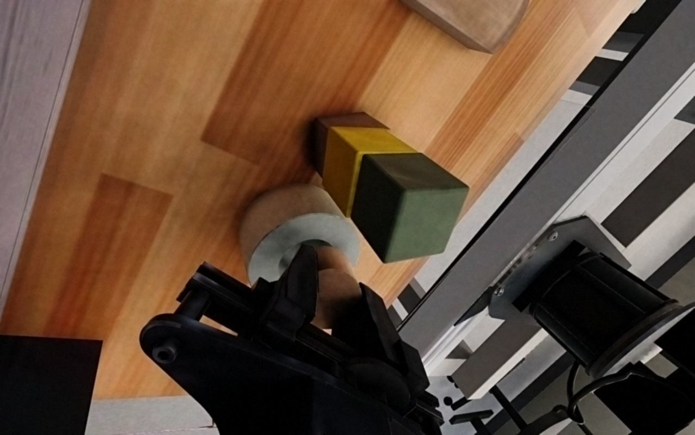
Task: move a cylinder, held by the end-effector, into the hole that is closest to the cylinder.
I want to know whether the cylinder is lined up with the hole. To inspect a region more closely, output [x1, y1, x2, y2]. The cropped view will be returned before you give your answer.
[250, 230, 410, 390]
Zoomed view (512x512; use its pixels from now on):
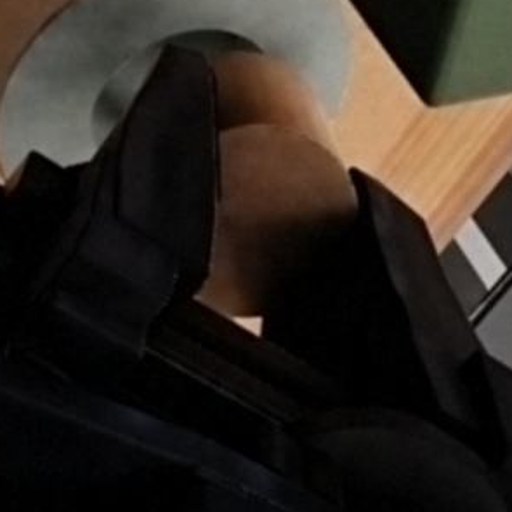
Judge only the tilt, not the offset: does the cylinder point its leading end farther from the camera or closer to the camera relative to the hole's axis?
Farther
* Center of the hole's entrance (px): (185, 106)
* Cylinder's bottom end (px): (237, 135)
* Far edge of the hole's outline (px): (214, 162)
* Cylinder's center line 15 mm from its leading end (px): (243, 178)
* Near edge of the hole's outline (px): (153, 42)
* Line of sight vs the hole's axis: 46°
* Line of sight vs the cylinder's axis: 25°
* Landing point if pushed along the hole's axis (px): (216, 95)
